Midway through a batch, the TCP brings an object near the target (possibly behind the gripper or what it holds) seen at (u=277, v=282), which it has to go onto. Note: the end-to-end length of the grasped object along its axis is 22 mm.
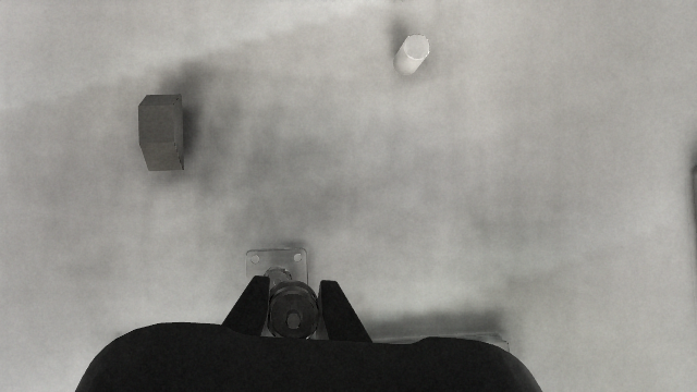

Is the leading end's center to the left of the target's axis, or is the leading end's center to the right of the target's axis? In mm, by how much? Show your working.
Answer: Leading end at (291, 307), target at (277, 282)
Gap along the axis ≈ 5.3 mm
Pushed straight on, it lands at (291, 305)
Its miss has a component of 14.0 px to the right
Scale that way ≈ 3.7 px/mm
Offset = 14.0 / 3.7 = 3.8 mm
So: right, 3.8 mm
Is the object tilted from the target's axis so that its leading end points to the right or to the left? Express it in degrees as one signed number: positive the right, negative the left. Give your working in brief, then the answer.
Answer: Leading end at (291, 307)
20 mm back along its center line: (293, 319)
If it were straight, that would be at (292, 314)
The difference has a component of 0.7 px to the right
At about 4.23 px/mm, that's 0.7 / 4.23 = 0.2 mm
Its tail end leans asin(0.2 / 20) = 1° that way, so its leading end points to the left
So: -1
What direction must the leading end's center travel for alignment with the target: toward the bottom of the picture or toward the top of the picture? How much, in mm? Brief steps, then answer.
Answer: Leading end at (291, 307), target at (277, 282)
Gap along the axis ≈ 5.3 mm
Pushed straight on, it lands at (291, 305)
Its miss has a component of 23.0 px toward the bottom of the picture
Scale that way ≈ 3.71 px/mm
Offset = 23.0 / 3.71 = 6.2 mm
So: up, 6.2 mm
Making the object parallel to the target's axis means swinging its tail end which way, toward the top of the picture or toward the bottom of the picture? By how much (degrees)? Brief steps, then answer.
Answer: Leading end at (291, 307)
20 mm back along its center line: (293, 319)
If it were straight, that would be at (292, 314)
The difference has a component of 5.3 px toward the bottom of the picture
At about 4.25 px/mm, that's 5.3 / 4.25 = 1.2 mm
Its tail end leans asin(1.2 / 20) = 3° that way, so its leading end points toward the top of the picture
So: up, 3°
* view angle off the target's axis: 3°
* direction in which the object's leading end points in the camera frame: [-0.10, 0.00, 0.99]
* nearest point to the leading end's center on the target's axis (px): (277, 283)
